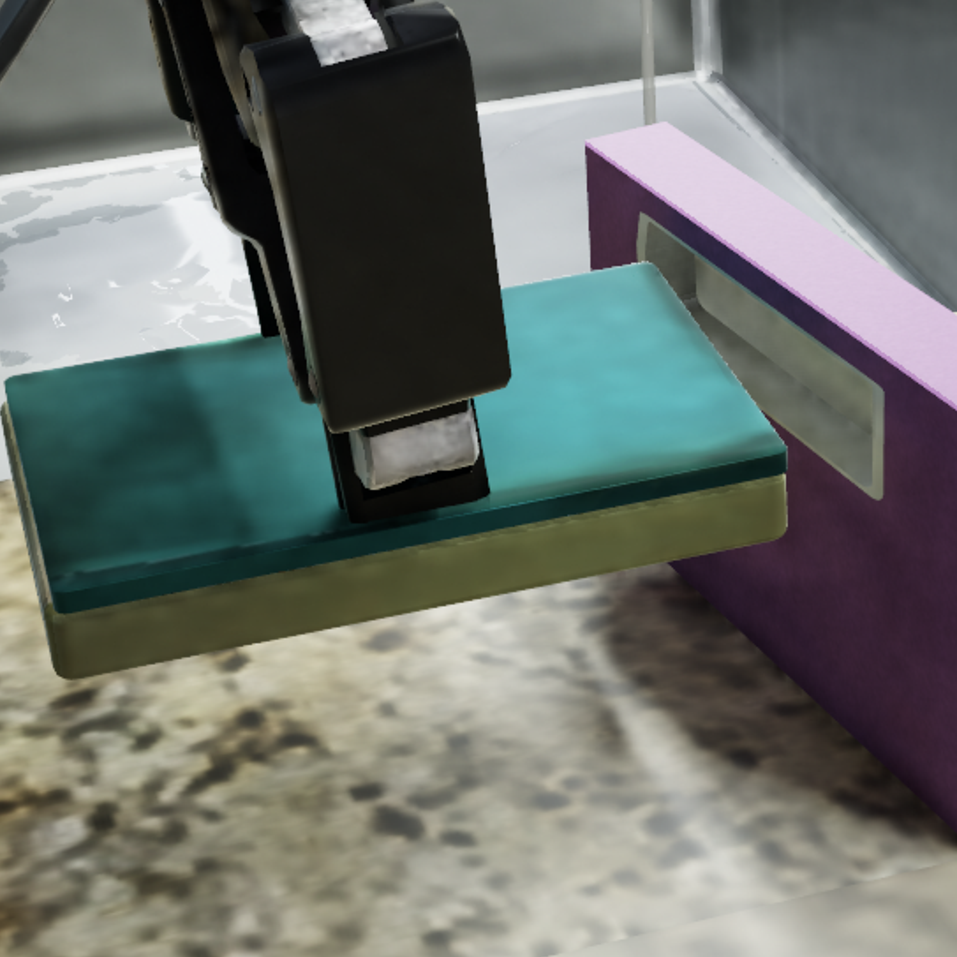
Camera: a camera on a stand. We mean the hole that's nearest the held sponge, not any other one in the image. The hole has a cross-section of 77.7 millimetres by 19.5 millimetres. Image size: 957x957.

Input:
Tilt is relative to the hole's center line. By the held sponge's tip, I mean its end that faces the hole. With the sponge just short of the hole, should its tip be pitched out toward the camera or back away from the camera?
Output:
Back away from the camera
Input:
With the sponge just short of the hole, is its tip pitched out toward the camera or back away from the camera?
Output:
Out toward the camera
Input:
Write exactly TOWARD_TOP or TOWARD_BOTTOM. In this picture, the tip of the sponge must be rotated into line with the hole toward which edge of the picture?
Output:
TOWARD_TOP
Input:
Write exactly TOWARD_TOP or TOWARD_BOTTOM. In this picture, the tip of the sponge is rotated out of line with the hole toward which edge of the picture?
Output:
TOWARD_BOTTOM
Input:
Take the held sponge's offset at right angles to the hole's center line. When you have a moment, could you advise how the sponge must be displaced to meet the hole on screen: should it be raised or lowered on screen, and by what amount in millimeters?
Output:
Raised, 5 mm
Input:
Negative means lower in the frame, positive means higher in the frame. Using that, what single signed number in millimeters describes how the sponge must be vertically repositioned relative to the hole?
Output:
+5 mm
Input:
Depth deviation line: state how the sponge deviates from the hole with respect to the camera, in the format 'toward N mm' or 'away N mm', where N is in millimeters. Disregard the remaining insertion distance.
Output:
toward 3 mm
